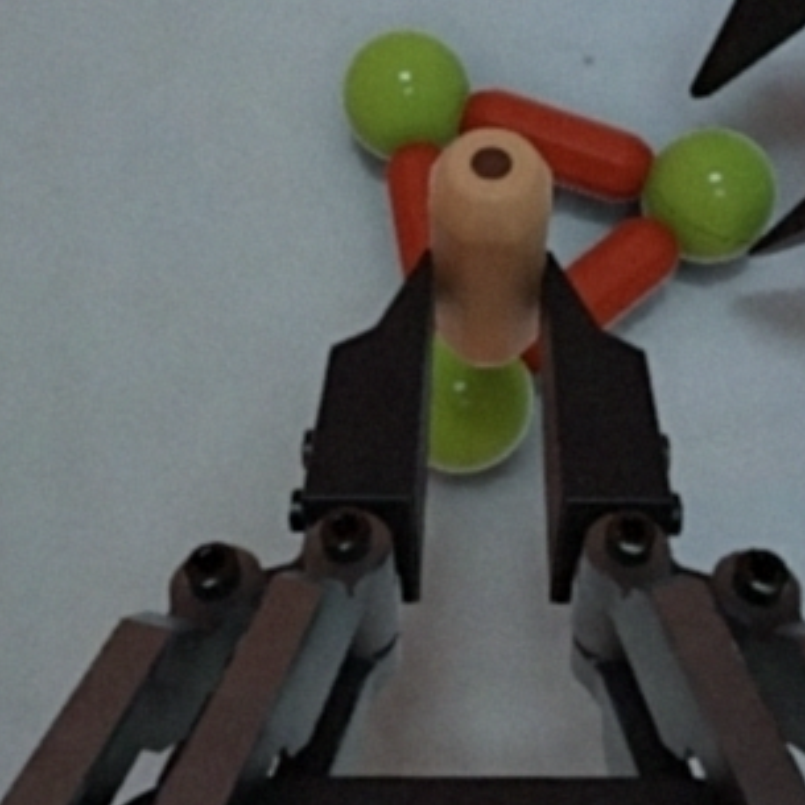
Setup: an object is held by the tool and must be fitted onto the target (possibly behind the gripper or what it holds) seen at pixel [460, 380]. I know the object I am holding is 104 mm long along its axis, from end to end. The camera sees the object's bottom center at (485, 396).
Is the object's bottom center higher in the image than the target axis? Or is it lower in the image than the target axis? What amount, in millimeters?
5.5 mm lower

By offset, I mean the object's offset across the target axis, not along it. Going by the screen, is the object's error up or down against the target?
The error is down on the screen.

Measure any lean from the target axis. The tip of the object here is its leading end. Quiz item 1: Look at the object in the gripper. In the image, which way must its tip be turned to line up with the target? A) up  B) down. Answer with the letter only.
A

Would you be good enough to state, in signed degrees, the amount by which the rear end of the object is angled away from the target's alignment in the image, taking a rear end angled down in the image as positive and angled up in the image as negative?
-11°

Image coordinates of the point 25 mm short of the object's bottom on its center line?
(486, 340)

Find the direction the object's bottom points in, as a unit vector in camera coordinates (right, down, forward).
[-0.02, 0.48, 0.88]

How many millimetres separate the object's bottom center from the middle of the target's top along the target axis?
Can't tell exactly from nearly end-on: about 0 to 18 mm. A side view would settle it.

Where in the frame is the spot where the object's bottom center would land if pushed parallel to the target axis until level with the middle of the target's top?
(484, 404)

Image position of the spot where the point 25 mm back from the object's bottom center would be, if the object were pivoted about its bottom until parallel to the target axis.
(487, 363)

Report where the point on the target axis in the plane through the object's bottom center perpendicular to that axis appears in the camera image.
(460, 370)
